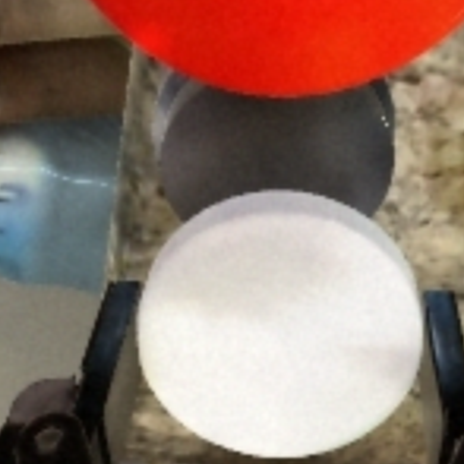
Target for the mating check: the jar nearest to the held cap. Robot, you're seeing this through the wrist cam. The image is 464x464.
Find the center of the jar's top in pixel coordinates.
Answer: [278, 171]

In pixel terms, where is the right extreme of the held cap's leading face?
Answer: [420, 309]

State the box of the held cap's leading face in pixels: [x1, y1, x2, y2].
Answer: [144, 189, 418, 426]

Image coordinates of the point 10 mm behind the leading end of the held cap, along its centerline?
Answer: [279, 341]

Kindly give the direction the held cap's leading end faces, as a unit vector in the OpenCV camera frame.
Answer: [0.01, -0.37, 0.93]

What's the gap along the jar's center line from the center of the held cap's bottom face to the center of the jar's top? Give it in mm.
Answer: 23.3 mm

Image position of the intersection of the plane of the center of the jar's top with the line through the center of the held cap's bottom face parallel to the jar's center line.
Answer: [276, 251]

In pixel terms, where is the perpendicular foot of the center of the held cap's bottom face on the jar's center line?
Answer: [284, 232]

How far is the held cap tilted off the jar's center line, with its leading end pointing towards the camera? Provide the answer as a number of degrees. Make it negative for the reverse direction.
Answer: -12

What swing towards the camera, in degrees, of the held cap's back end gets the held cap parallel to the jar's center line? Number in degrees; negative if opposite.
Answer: -12

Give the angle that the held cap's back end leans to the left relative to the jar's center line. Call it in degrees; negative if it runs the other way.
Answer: 5

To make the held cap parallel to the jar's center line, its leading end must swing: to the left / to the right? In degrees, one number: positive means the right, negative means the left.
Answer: -5

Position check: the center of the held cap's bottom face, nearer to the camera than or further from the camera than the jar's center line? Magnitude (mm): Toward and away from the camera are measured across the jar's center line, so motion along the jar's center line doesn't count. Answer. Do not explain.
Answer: further, 25.6 mm

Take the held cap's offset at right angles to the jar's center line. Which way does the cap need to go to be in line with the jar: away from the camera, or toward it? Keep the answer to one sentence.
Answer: It needs to go toward the camera.
